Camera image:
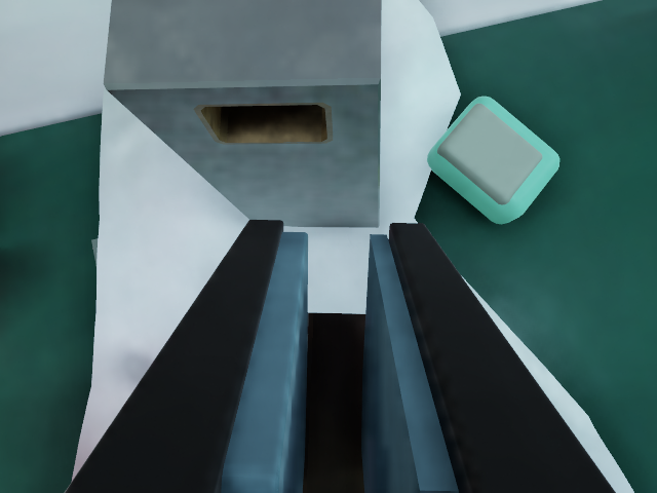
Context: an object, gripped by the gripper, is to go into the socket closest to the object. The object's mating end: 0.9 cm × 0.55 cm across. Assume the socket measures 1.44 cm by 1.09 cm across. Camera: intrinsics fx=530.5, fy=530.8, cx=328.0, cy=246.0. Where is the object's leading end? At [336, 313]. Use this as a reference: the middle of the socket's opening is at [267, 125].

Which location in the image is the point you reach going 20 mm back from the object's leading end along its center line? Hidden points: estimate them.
[333, 468]
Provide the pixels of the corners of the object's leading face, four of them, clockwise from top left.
[301, 313], [307, 312], [372, 314], [362, 315]
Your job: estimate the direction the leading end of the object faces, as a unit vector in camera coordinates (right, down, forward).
[0.02, -0.99, 0.16]
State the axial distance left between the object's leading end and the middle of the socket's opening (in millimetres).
21.2 mm
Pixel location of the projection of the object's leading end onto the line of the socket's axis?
[259, 307]
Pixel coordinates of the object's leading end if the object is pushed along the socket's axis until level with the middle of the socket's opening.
[339, 164]
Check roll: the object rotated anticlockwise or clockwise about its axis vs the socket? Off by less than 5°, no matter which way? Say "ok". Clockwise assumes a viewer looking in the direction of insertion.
Clockwise
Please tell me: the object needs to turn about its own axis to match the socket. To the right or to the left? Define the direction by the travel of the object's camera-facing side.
Left
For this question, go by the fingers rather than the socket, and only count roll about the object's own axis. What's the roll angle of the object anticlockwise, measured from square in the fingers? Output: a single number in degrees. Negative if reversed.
-12
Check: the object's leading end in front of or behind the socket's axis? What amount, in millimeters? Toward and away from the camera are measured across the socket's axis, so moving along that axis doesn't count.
Behind, 13.4 mm
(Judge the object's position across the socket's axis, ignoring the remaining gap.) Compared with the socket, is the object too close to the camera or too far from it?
Too far
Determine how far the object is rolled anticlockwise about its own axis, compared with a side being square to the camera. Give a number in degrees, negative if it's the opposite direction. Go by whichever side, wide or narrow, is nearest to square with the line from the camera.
-13
